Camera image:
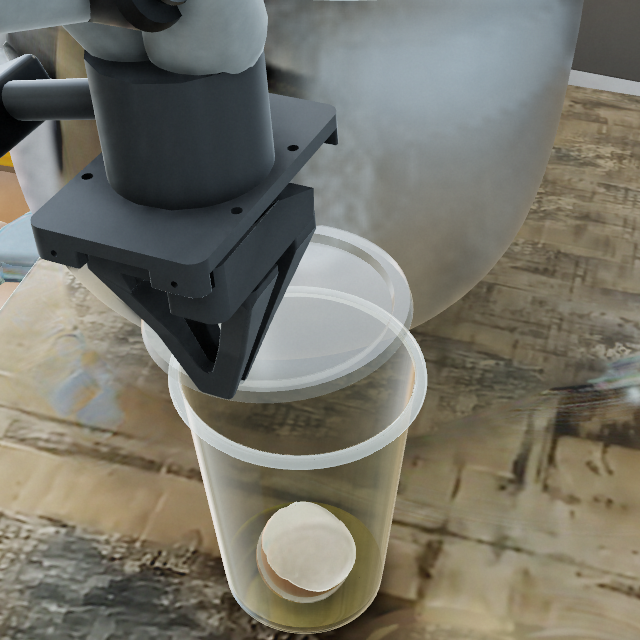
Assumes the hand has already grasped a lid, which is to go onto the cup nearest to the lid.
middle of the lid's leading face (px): (277, 310)
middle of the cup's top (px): (297, 367)
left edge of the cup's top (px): (167, 365)
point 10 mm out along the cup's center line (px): (298, 349)
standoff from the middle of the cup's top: 22 mm
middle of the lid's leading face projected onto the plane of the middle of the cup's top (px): (276, 349)
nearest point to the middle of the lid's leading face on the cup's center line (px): (298, 327)
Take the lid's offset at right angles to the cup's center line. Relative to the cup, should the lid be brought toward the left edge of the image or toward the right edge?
It should be brought toward the right edge.
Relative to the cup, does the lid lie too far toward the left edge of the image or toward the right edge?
It lies too far toward the left edge.
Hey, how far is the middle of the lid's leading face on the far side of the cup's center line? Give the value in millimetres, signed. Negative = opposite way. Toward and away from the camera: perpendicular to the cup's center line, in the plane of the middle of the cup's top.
+11
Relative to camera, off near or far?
Far
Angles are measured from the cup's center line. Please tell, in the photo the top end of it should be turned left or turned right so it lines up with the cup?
right
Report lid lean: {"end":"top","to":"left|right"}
{"end":"top","to":"left"}
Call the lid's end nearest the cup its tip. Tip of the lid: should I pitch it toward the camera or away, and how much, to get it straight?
Away, 2°
